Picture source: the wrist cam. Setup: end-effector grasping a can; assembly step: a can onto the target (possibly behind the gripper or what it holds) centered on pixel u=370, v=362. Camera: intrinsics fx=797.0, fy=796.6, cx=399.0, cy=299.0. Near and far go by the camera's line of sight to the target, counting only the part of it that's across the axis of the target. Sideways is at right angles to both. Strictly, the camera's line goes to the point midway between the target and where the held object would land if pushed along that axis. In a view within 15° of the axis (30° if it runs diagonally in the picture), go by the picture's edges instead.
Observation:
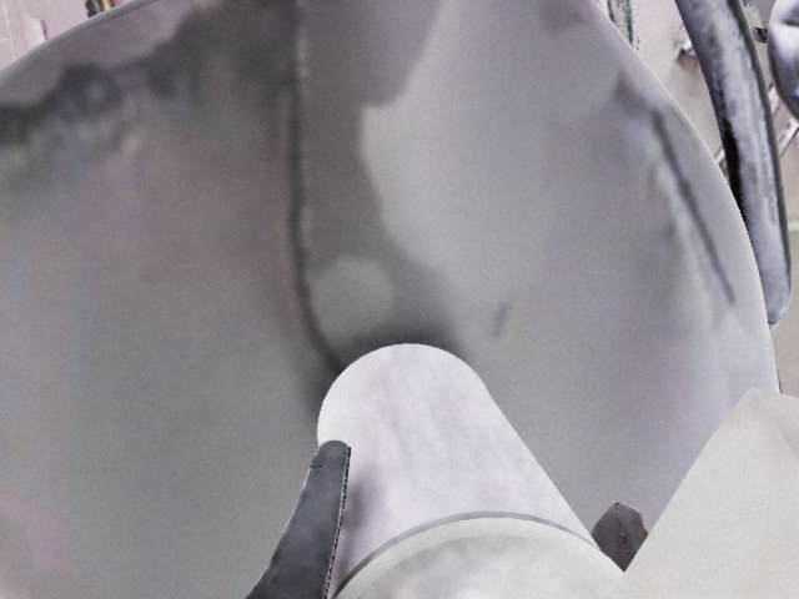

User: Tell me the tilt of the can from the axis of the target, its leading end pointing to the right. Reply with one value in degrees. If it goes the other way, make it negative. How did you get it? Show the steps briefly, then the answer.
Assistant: Leading end at (407, 429)
50 mm back along its center line: (427, 498)
If it were straight, that would be at (441, 490)
The difference has a component of 15.5 px to the left
At about 4.36 px/mm, that's 15.5 / 4.36 = 3.6 mm
Its rear end leans asin(3.6 / 50) = 4° that way, so its leading end points to the right
Final answer: 4

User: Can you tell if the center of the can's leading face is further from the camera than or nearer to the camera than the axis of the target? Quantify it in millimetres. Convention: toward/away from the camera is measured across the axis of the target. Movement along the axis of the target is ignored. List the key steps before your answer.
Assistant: Leading end at (407, 429), target at (370, 362)
Gap along the axis ≈ 15.0 mm
Pushed straight on, it lands at (399, 416)
Its miss has a component of 61.1 px further from the camera
Scale that way ≈ 3.14 px/mm
Offset = 61.1 / 3.14 = 19.5 mm
Final answer: further, 19.5 mm

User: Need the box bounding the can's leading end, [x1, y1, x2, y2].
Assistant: [318, 343, 493, 513]

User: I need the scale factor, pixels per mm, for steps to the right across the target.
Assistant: 3.3

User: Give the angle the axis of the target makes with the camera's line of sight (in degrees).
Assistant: 13 degrees

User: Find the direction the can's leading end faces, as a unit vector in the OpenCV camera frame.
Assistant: [-0.09, -0.16, 0.98]

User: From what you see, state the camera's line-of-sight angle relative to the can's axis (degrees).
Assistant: 19 degrees

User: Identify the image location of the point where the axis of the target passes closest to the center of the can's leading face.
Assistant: (376, 372)
